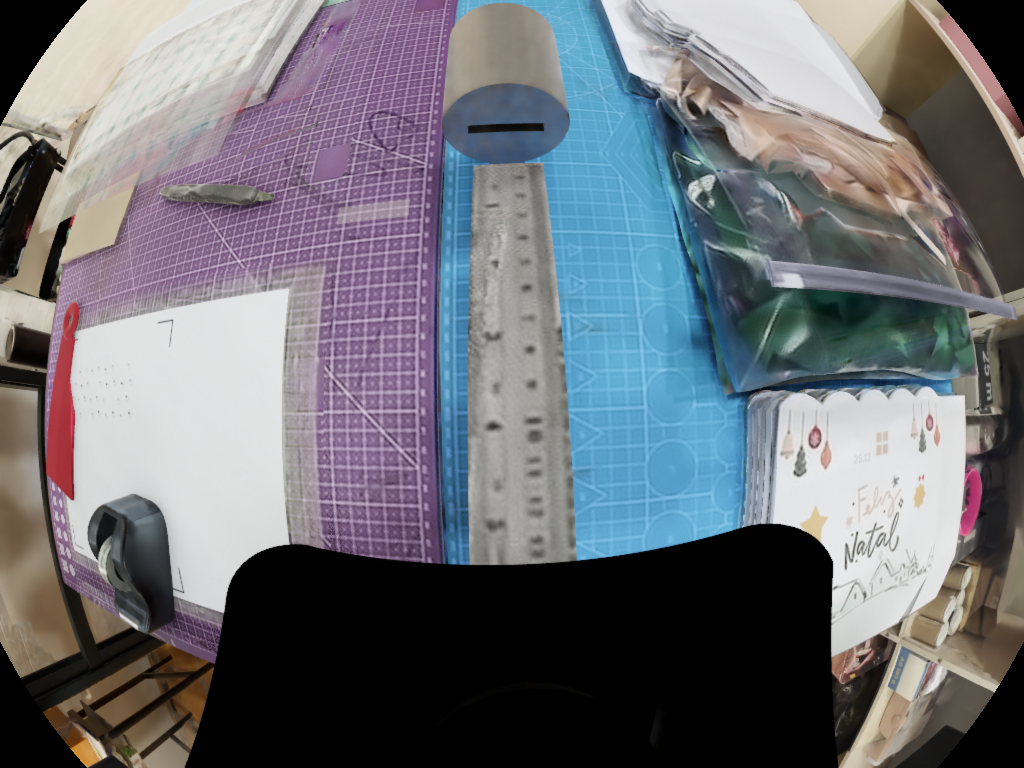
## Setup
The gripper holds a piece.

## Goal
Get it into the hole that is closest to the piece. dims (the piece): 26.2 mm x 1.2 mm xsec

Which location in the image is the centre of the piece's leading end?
(508, 164)
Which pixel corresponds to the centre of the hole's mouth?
(506, 127)
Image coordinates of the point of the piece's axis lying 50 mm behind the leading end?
(512, 268)
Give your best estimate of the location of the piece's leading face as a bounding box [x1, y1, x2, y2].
[473, 162, 543, 167]
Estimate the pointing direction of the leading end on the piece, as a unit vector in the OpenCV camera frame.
[-0.03, -0.95, 0.32]
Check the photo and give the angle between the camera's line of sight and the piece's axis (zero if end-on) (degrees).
39°
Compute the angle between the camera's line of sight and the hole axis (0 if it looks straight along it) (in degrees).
47°
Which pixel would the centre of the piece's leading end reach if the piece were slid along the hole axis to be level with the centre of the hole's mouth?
(506, 134)
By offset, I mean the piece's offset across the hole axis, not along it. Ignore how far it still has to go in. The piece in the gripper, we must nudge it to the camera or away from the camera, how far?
To the camera, 4.1 mm.
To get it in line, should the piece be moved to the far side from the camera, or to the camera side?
To the camera side, 4.1 mm.
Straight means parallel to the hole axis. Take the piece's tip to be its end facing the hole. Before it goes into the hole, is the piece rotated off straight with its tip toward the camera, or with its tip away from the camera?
It's rotated with its tip away from the camera.
